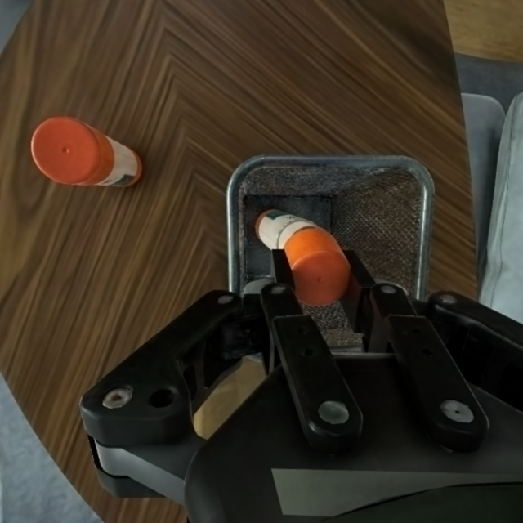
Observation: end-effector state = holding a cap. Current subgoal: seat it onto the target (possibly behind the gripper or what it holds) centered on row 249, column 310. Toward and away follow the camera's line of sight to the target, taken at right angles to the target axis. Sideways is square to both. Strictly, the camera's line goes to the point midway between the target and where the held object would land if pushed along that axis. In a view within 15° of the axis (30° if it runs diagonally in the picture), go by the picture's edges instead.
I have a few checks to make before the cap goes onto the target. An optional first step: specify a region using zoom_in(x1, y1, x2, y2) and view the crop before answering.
zoom_in(240, 200, 340, 300)
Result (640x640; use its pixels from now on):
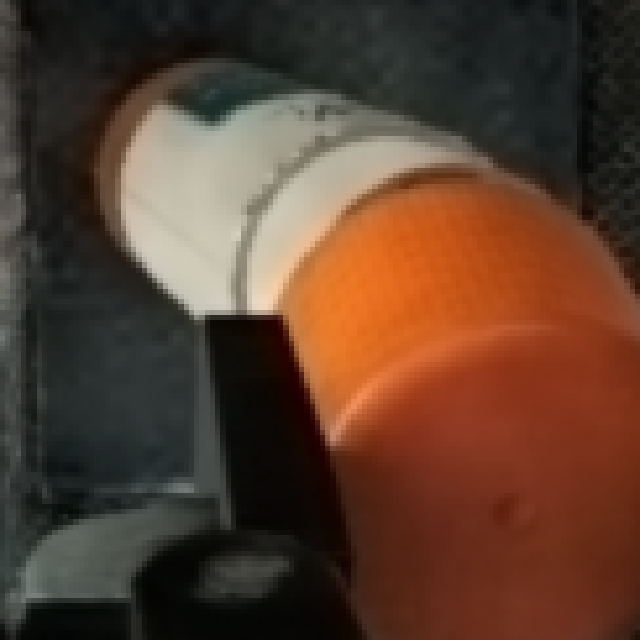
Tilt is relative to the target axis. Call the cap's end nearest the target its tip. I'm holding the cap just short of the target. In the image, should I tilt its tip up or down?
Down
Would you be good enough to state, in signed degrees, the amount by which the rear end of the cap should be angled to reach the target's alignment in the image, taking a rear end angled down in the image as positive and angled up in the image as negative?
-15.7°
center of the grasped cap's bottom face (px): (449, 352)
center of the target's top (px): (449, 318)
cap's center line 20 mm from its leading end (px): (500, 480)
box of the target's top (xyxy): [299, 162, 598, 467]
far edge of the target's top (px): (575, 393)
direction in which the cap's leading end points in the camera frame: [-0.05, -0.44, 0.90]
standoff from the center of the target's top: 5.4 mm
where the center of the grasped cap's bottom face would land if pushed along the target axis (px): (429, 340)
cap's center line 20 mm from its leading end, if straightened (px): (537, 407)
